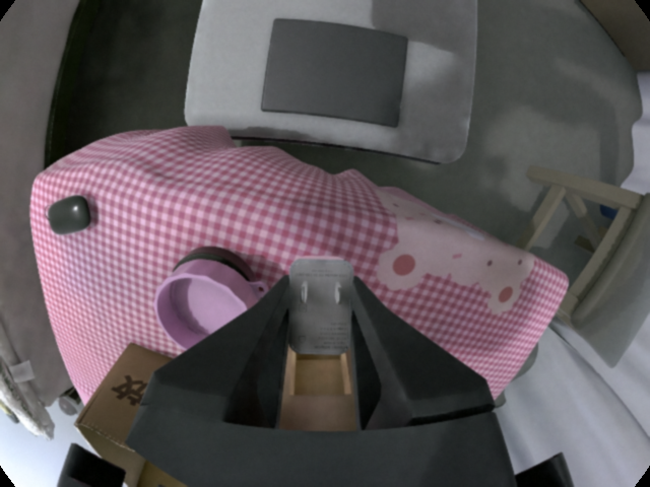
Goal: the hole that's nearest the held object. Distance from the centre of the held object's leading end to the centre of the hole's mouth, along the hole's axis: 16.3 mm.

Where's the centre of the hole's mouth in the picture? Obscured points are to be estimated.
(319, 360)
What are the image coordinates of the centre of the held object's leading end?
(319, 338)
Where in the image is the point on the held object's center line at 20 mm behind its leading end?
(320, 299)
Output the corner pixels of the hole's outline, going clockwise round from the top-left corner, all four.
(293, 332), (342, 332), (351, 393), (289, 394)
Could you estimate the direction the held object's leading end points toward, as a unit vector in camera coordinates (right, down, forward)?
[-0.03, 1.00, -0.02]
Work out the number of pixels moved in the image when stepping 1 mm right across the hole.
1.9
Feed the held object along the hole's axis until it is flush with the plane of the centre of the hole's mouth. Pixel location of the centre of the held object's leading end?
(319, 360)
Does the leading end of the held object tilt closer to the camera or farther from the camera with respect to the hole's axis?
Closer
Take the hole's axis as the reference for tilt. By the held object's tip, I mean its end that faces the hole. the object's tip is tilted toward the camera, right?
yes
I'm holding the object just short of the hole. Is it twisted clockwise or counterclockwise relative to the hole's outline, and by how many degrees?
Clockwise, 2 degrees.
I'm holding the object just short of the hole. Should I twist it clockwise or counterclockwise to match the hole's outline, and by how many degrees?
Counterclockwise, 2 degrees.
